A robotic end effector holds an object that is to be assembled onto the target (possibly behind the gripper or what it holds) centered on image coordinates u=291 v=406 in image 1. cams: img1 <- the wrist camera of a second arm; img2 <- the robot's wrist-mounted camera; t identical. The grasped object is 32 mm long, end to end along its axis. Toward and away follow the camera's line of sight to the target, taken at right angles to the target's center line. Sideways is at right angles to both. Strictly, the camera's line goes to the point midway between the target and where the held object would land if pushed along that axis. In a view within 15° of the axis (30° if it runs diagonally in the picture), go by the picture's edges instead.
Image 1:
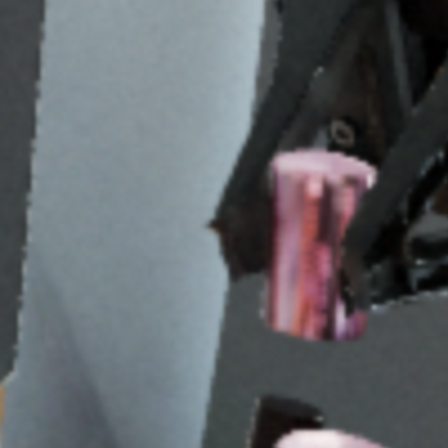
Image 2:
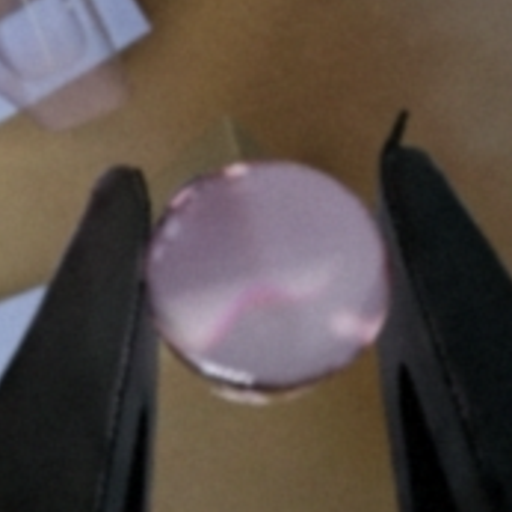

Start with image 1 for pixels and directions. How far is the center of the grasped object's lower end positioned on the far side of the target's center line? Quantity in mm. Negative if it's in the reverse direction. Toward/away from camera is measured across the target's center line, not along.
+10.9

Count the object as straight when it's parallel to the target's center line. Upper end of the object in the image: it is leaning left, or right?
left

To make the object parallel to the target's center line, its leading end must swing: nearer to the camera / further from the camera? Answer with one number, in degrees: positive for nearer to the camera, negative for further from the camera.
+7

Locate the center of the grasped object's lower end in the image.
(314, 324)

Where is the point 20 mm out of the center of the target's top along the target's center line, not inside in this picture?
(311, 299)

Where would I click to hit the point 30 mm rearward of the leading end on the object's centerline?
(324, 165)

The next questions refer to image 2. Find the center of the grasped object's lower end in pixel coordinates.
(261, 313)

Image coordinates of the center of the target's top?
(217, 224)

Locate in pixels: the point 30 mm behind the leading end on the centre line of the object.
(268, 272)

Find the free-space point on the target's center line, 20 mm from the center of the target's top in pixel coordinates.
(211, 217)

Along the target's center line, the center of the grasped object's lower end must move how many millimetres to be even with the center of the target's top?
13.7 mm

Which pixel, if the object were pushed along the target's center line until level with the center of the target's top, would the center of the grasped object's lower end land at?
(260, 308)

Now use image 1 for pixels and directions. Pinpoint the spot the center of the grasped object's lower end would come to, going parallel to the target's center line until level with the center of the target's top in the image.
(300, 394)
